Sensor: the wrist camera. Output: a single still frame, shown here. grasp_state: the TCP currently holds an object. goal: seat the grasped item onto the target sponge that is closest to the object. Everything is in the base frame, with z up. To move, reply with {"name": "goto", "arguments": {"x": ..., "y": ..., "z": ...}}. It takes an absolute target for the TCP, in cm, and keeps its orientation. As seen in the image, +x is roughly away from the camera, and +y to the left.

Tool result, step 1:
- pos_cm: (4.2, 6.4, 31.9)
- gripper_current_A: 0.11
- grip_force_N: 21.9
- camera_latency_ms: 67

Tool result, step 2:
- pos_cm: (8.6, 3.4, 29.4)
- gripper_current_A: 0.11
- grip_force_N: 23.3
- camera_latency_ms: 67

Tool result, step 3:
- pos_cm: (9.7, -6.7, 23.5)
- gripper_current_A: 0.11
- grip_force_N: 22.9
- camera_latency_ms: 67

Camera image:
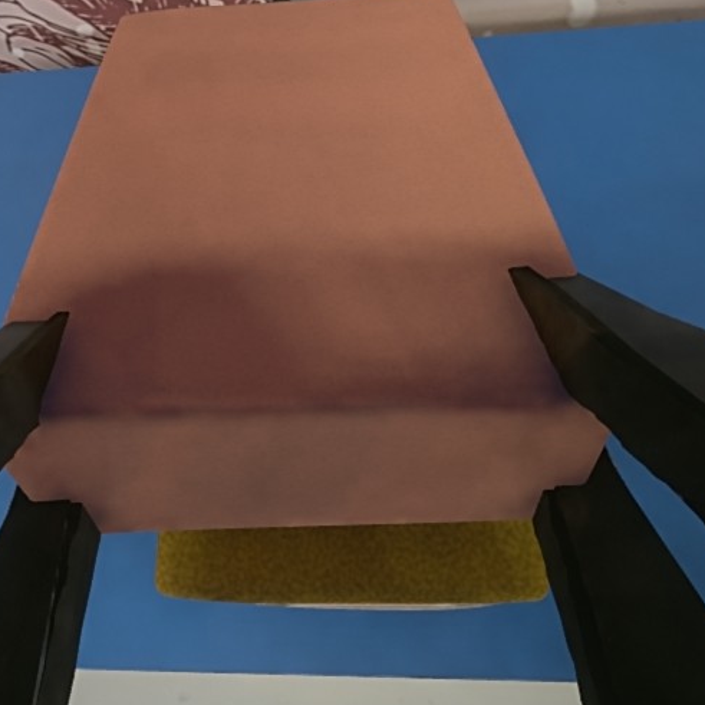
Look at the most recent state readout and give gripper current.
0.11 A

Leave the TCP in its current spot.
{"name": "goto", "arguments": {"x": 9.7, "y": -6.7, "z": 23.5}}

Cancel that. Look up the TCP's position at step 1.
(4.2, 6.4, 31.9)

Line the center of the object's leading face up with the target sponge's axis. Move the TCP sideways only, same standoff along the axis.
{"name": "goto", "arguments": {"x": 9.7, "y": -7.3, "z": 23.5}}
